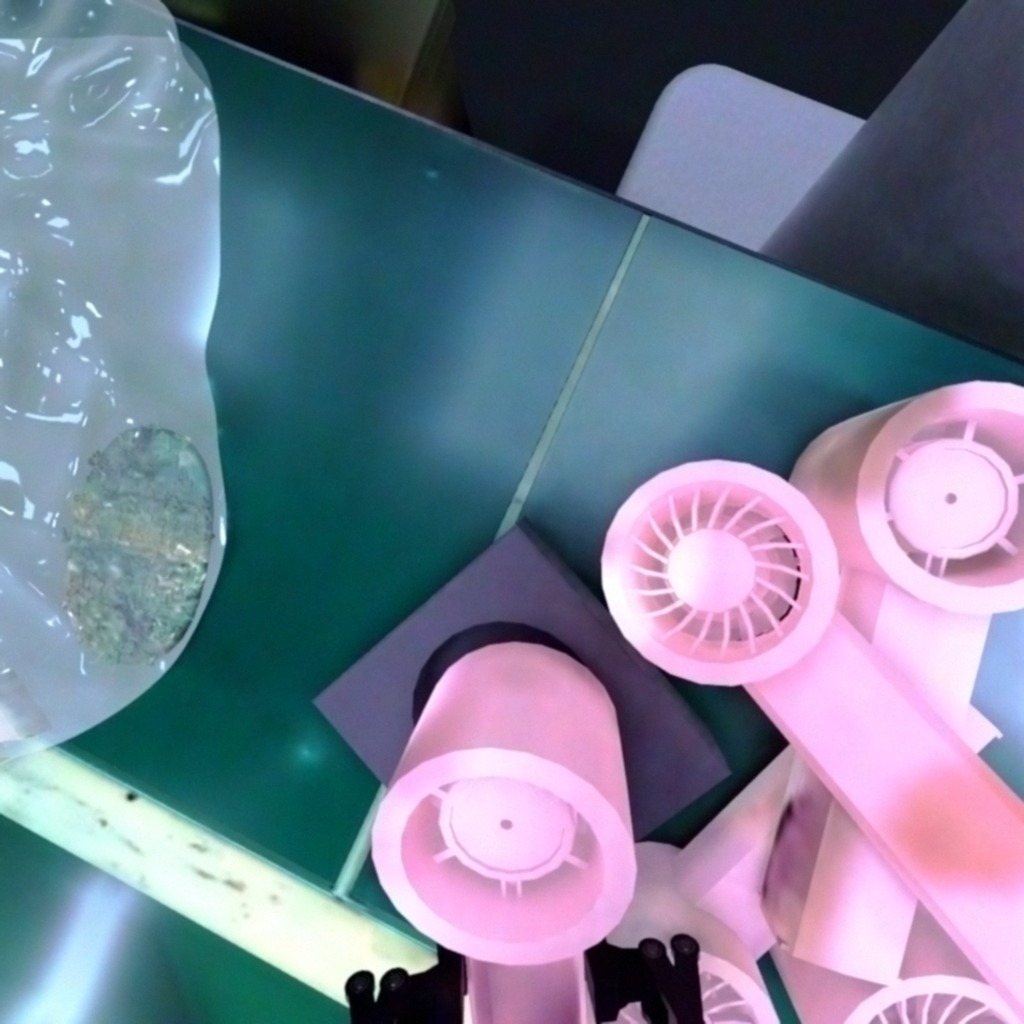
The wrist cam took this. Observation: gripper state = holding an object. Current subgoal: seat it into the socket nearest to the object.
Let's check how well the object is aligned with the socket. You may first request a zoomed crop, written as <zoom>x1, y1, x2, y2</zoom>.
<zoom>340, 630, 710, 1000</zoom>
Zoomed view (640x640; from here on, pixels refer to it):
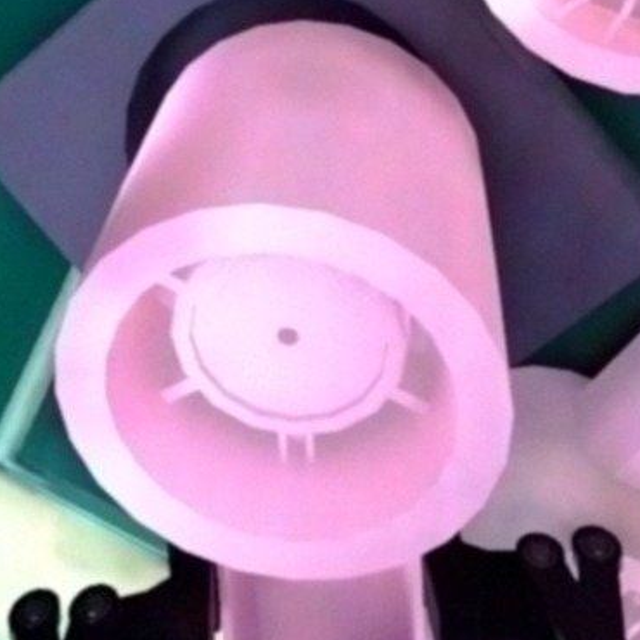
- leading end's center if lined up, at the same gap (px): (280, 168)
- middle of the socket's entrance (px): (285, 147)
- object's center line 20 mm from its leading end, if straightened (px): (301, 231)
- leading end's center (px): (313, 171)
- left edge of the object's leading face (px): (153, 130)
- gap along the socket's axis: 8.4 mm
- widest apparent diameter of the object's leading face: 333 px
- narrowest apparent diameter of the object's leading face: 284 px
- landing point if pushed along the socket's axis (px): (317, 149)
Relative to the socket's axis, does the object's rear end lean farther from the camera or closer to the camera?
farther
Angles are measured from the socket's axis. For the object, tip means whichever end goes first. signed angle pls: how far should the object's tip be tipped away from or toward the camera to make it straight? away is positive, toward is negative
+10°
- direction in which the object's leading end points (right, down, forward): [0.12, -0.25, 0.96]
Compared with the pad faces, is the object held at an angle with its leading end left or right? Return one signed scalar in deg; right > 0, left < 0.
11
